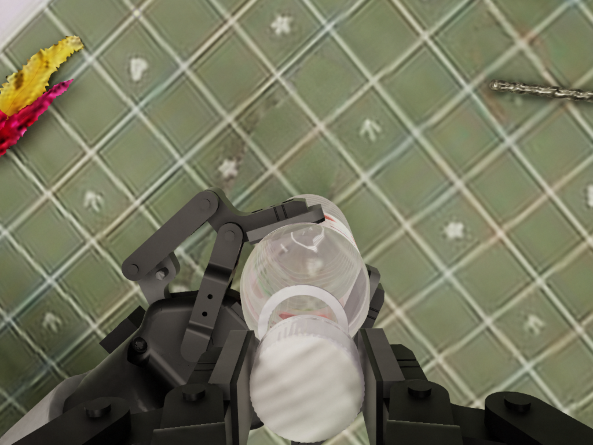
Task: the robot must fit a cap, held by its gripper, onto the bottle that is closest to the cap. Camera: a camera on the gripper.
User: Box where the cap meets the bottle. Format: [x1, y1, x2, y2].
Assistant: [190, 220, 390, 420]
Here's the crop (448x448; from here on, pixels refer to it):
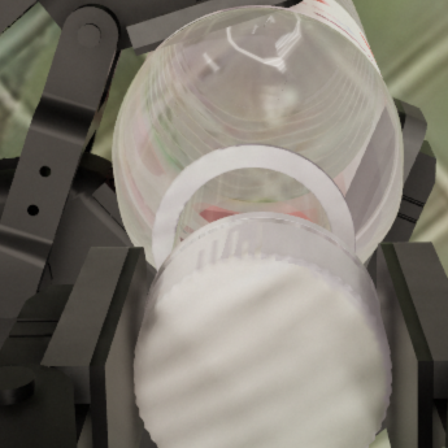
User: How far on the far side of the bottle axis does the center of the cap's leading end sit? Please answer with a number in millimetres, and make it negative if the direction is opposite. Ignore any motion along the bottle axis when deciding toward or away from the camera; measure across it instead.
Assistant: -2.5
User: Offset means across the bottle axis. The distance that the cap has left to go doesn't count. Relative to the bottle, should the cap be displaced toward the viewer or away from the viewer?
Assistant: Away from the viewer
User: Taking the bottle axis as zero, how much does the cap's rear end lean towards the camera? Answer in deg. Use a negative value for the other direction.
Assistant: 0
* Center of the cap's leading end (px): (262, 325)
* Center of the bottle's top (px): (253, 244)
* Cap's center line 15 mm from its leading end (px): (262, 378)
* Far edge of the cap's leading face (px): (259, 436)
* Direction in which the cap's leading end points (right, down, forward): [0.02, -0.15, 0.99]
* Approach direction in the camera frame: [0.03, -0.15, 0.99]
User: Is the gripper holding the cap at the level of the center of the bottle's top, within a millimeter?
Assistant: No
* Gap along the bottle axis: 37.2 mm
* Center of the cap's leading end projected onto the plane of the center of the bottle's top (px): (264, 229)
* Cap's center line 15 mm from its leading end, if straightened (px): (261, 378)
